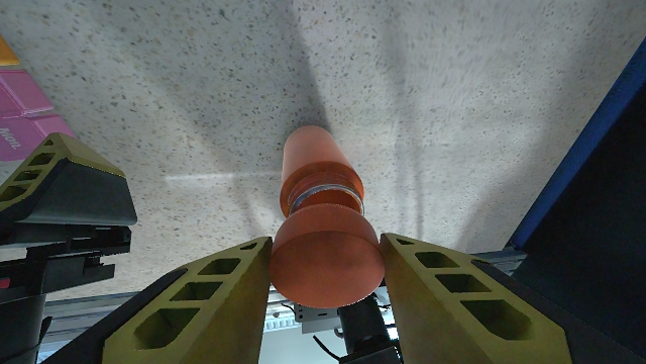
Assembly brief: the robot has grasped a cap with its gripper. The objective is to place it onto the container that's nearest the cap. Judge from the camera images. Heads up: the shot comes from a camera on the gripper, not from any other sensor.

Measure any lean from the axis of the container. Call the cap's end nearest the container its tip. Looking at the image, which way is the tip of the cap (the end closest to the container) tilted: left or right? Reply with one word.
right
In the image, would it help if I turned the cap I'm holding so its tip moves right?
No
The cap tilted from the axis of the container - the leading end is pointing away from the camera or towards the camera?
Away
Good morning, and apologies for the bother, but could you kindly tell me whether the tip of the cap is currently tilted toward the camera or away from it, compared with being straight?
Away
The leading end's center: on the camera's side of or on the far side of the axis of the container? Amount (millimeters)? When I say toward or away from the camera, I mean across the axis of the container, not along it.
Far side, 7.8 mm
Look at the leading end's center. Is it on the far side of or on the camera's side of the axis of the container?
Far side
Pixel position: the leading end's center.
(325, 243)
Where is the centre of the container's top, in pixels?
(327, 218)
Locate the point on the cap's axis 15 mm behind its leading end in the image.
(326, 268)
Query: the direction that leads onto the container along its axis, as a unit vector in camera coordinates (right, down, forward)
[-0.14, -0.48, 0.86]
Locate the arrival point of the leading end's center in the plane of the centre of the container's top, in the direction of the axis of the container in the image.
(323, 231)
